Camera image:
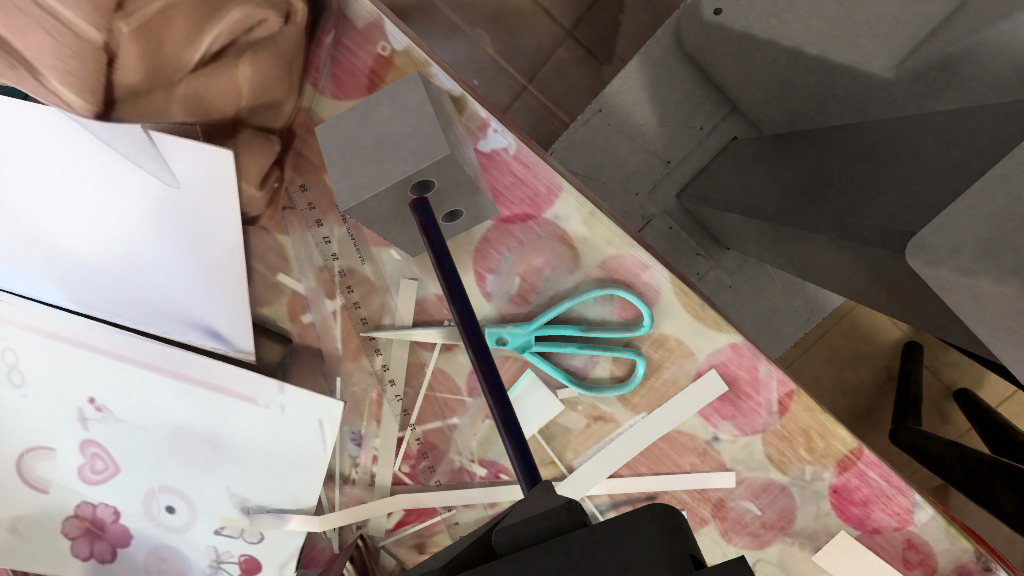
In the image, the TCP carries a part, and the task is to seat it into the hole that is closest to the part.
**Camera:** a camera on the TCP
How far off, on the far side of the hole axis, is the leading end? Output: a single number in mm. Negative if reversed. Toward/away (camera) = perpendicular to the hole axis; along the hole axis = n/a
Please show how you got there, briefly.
Leading end at (417, 200), hole at (422, 188)
Gap along the axis ≈ 5.8 mm
Pushed straight in, it lands at (413, 188)
Its miss has a component of 2.6 px nearer to the camera
Scale that way ≈ 1.42 px/mm
Offset = 2.6 / 1.42 = 1.8 mm
=> -1.8
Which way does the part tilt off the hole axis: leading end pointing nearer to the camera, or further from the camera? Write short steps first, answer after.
If it were straight, the part would be seen about 58° from end-on
It's seen about 67° from end-on
Its back end leans 67 - 58 = 9° further from the camera, so its leading end points nearer to the camera
=> nearer
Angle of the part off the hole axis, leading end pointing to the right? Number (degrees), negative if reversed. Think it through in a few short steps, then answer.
Leading end at (417, 200)
50 mm back along its center line: (465, 318)
If it were straight, that would be at (460, 314)
The difference has a component of 3.5 px to the right
At about 2.76 px/mm, that's 3.5 / 2.76 = 1.3 mm
Its back end leans asin(1.3 / 50) = 1° that way, so its leading end points to the left
=> -1
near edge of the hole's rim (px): (419, 180)
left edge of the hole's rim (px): (409, 192)
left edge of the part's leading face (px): (407, 204)
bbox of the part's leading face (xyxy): [407, 195, 427, 206]
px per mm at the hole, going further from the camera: 1.4
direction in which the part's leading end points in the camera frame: [-0.38, -0.90, 0.18]
